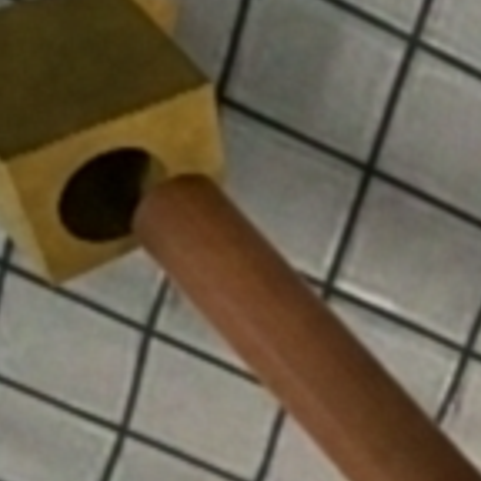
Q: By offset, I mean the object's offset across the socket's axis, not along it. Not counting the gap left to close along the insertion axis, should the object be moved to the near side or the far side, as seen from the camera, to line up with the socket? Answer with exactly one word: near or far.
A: near

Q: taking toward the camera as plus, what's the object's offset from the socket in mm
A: -17.7 mm

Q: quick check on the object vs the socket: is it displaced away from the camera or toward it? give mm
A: away from the camera, 17.7 mm

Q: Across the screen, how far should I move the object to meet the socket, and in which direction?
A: 8.7 mm to the left
